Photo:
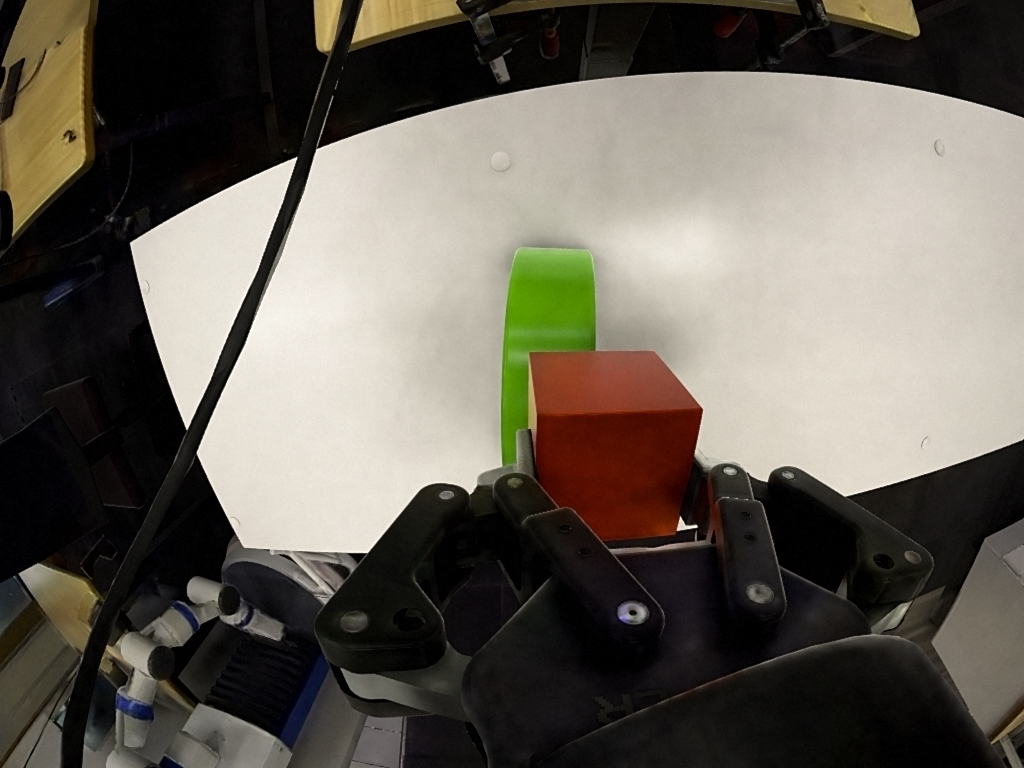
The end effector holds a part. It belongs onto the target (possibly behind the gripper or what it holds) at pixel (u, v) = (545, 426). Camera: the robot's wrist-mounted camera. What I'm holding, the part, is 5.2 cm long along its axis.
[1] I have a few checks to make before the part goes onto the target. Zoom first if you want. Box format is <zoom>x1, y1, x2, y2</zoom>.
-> <zoom>420, 240, 720, 540</zoom>
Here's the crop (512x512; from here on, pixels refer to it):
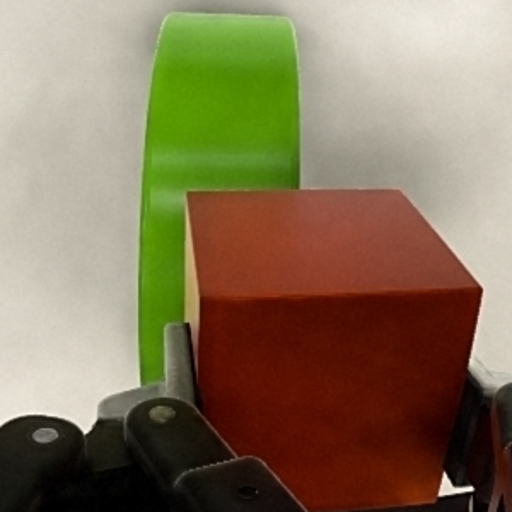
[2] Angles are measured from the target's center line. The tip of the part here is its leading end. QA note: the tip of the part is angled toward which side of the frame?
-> Left
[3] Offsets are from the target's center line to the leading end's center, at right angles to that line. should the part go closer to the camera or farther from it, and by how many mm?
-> farther from the camera, 13 mm
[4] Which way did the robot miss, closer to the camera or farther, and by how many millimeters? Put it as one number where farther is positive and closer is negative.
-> -13 mm
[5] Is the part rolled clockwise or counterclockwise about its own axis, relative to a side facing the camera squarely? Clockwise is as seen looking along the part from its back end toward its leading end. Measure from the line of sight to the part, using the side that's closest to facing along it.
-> Clockwise
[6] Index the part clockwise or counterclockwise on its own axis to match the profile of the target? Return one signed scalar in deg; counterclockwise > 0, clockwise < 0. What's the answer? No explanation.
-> -1
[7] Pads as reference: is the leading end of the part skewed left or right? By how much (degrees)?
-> 0°
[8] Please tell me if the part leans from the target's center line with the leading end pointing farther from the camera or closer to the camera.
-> Closer
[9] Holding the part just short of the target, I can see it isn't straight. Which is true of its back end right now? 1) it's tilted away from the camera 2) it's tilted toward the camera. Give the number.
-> 1
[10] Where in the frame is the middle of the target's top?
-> (214,318)
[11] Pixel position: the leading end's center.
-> (289,287)
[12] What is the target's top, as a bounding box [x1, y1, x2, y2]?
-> [137, 271, 295, 362]
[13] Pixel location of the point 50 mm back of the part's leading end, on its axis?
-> (331,409)
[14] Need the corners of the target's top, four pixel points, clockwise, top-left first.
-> (137,271), (295,278), (288,362), (138,354)
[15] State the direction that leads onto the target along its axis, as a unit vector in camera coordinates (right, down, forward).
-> [0.11, -0.36, 0.93]
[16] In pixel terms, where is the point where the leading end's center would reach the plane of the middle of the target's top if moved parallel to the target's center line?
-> (287,272)
